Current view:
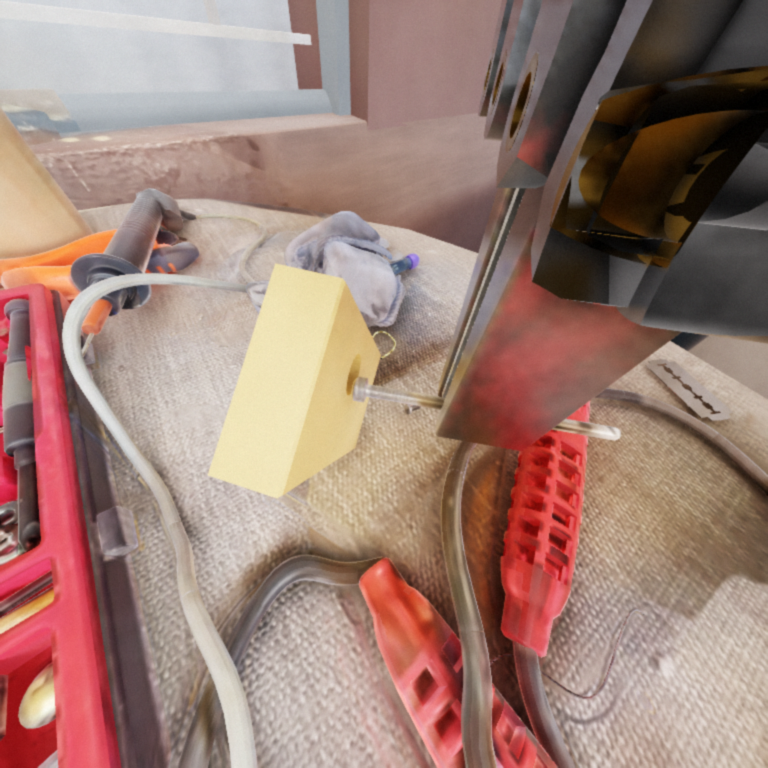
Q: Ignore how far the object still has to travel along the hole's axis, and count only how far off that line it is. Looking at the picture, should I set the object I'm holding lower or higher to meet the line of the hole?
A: higher

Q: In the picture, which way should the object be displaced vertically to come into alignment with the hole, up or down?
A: Up

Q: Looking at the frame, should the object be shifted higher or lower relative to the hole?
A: Higher

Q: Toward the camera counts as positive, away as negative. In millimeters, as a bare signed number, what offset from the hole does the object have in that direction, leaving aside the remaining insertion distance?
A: 2.8

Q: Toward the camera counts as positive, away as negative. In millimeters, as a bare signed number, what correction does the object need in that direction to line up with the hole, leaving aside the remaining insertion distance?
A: -2.8

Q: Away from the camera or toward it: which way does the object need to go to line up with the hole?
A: away

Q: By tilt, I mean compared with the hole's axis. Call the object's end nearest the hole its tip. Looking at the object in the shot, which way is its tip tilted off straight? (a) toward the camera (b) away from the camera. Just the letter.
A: a

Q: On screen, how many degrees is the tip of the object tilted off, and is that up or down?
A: 5°, down

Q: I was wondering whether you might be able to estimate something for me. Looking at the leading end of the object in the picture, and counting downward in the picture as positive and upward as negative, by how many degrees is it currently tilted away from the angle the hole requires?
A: +5°

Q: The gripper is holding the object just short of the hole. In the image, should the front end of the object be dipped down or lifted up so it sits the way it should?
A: up
